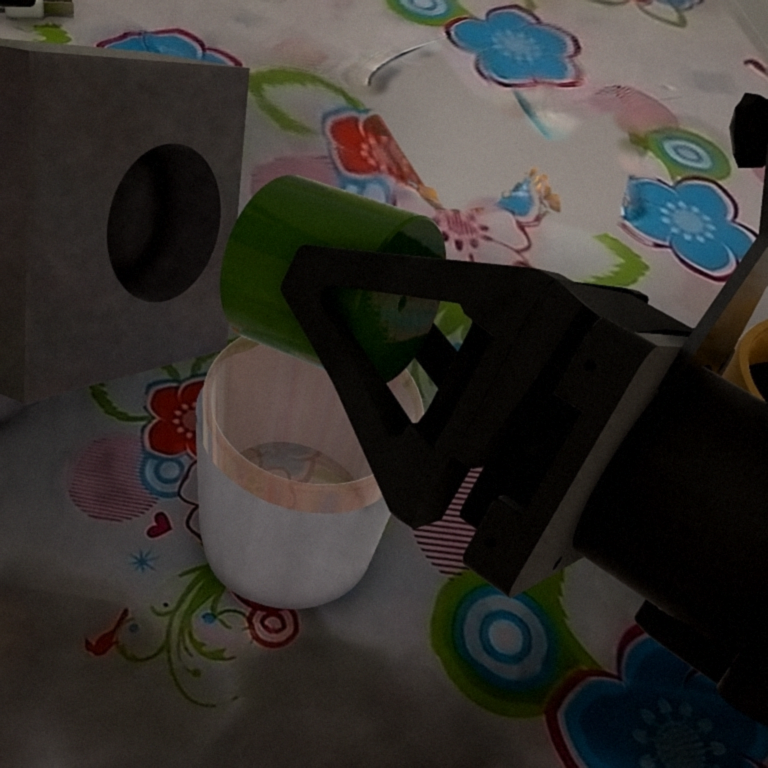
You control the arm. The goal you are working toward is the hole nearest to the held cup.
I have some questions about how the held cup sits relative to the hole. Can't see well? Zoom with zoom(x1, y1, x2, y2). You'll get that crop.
zoom(40, 40, 480, 480)
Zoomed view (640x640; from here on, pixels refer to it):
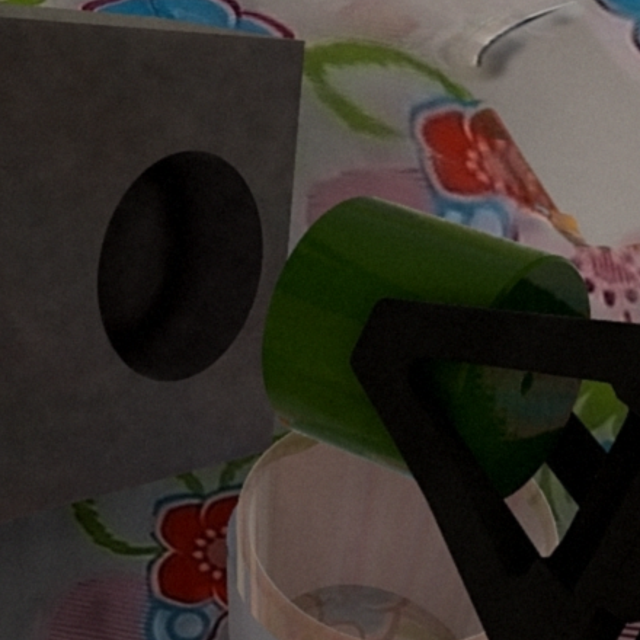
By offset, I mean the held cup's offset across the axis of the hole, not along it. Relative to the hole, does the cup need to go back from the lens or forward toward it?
Back from the lens, 2 mm.
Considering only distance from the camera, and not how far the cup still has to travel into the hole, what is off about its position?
It is too close to the camera
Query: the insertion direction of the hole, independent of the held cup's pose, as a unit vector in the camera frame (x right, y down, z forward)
[-0.84, -0.27, 0.47]
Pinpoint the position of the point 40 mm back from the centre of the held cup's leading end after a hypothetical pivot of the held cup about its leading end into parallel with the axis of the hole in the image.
(503, 361)
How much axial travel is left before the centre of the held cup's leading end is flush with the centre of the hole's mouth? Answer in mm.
47 mm
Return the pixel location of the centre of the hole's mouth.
(185, 268)
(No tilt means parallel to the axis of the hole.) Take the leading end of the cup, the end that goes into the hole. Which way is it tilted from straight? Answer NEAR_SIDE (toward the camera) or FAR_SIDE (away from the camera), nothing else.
NEAR_SIDE
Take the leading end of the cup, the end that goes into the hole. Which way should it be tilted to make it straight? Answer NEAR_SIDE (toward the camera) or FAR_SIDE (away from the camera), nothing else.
FAR_SIDE
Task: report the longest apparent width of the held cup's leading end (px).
248 px
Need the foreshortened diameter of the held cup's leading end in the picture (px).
139 px
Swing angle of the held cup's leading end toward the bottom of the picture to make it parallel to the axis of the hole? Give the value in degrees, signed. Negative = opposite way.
4
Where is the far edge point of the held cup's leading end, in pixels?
(406, 334)
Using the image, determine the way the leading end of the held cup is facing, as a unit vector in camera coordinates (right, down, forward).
[-0.84, -0.34, 0.43]
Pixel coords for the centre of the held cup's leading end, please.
(343, 318)
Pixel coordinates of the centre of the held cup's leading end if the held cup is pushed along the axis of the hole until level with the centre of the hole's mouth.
(178, 273)
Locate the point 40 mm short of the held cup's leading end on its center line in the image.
(503, 375)
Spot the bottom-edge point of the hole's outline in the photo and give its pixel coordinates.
(157, 381)
